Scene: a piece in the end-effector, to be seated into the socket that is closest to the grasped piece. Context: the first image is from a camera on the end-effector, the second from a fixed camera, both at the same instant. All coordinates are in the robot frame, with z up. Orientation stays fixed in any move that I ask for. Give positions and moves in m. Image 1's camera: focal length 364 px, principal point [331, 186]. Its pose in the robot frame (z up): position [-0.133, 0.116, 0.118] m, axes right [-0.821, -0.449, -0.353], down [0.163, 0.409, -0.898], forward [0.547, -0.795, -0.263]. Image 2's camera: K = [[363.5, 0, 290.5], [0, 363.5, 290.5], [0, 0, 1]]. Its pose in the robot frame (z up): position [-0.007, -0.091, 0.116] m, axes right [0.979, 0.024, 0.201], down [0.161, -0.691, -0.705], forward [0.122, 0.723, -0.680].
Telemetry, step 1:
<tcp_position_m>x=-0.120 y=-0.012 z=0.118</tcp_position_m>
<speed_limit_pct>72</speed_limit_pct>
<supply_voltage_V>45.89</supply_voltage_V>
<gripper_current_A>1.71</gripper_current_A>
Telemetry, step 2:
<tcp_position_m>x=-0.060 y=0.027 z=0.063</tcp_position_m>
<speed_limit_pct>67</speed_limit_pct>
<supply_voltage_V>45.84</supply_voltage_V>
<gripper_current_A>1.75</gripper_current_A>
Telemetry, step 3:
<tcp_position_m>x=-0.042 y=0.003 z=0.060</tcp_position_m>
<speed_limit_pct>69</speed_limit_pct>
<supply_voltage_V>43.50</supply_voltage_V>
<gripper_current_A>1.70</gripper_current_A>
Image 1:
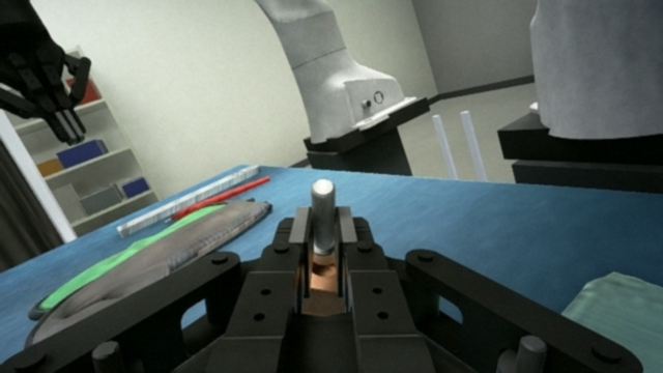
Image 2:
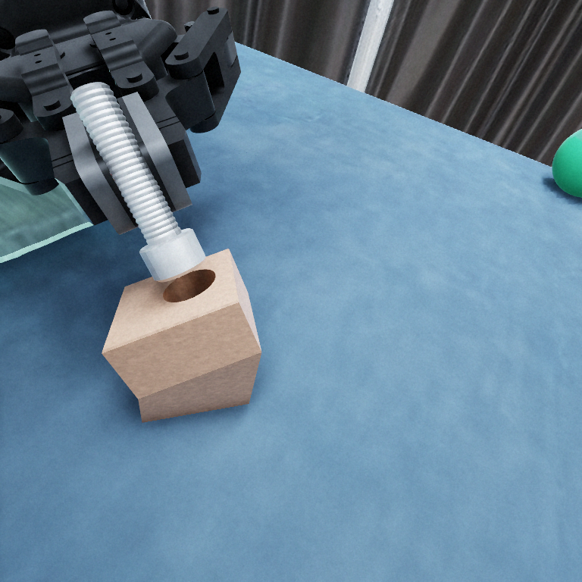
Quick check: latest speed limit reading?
69%

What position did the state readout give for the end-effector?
x=-0.042 y=0.003 z=0.060

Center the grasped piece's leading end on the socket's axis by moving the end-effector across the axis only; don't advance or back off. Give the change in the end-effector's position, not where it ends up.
x=-0.001 y=0.002 z=-0.001
